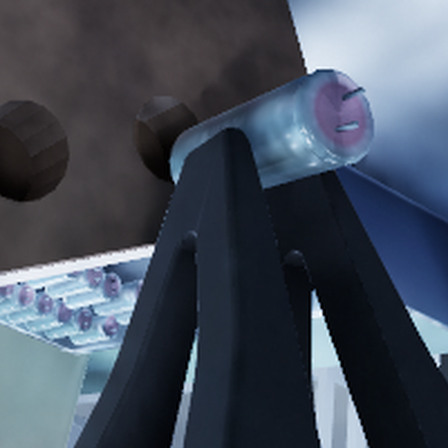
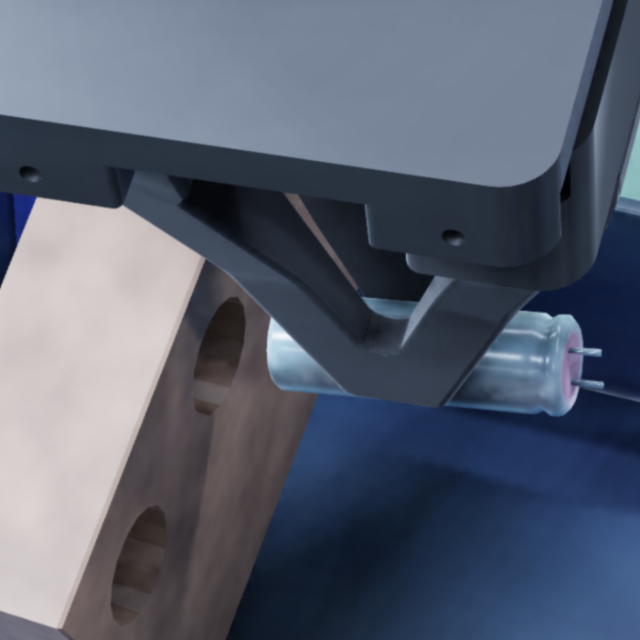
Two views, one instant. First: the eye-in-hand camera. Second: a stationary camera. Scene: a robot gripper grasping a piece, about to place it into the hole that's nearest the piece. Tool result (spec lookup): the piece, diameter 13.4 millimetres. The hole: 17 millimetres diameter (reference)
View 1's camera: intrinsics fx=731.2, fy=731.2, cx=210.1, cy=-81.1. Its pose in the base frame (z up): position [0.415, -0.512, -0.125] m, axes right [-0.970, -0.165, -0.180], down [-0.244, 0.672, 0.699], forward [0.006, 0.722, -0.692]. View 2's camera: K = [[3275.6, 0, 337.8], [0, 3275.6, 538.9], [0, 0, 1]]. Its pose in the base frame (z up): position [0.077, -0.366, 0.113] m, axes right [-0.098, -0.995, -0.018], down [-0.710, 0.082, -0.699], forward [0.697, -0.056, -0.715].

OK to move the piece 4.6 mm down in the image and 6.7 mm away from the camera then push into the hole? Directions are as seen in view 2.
No. Swing the piece's tail end 10 degrees down in the image, pivoting on its leading end. Then make that move, and push it straight in.
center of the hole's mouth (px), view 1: (170, 138)
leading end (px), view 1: (200, 165)
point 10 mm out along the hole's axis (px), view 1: (201, 123)
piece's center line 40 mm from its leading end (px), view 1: (338, 114)
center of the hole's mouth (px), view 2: (219, 356)
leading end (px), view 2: (282, 340)
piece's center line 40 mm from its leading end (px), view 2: (567, 365)
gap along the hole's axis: 10.4 mm
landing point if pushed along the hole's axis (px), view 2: (212, 320)
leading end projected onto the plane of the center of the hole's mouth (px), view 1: (167, 179)

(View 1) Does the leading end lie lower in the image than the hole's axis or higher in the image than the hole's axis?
lower

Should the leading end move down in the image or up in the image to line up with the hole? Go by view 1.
up
